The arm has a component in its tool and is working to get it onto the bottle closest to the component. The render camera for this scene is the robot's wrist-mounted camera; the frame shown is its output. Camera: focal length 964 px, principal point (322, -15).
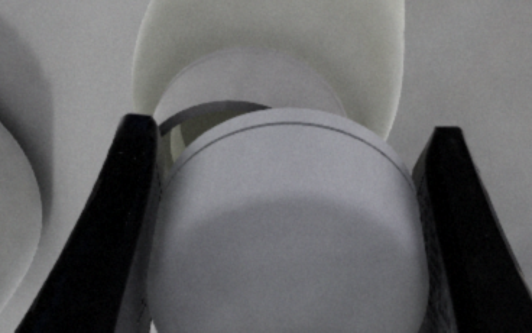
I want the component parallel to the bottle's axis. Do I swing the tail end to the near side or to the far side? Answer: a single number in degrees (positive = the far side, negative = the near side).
-4.8

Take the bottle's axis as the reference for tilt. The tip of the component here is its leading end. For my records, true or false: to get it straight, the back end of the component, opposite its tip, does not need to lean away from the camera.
True

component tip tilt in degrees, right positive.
-5.8

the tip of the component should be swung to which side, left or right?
right

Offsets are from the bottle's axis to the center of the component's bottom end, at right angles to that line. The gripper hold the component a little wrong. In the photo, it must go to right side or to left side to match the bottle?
Left side

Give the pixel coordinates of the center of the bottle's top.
(236, 196)

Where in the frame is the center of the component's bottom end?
(289, 217)

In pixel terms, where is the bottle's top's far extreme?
(219, 284)

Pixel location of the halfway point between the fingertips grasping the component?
(291, 160)

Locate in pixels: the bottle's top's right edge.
(342, 218)

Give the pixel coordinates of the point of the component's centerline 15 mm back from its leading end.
(288, 289)

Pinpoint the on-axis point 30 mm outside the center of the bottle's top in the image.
(202, 328)

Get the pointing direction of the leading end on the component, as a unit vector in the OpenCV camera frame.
[-0.03, -0.44, 0.90]

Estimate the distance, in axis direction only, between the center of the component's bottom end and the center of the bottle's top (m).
0.0045 m

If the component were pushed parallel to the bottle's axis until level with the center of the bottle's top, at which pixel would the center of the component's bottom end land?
(291, 200)

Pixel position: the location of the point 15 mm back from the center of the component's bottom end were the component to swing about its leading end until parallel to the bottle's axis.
(279, 280)
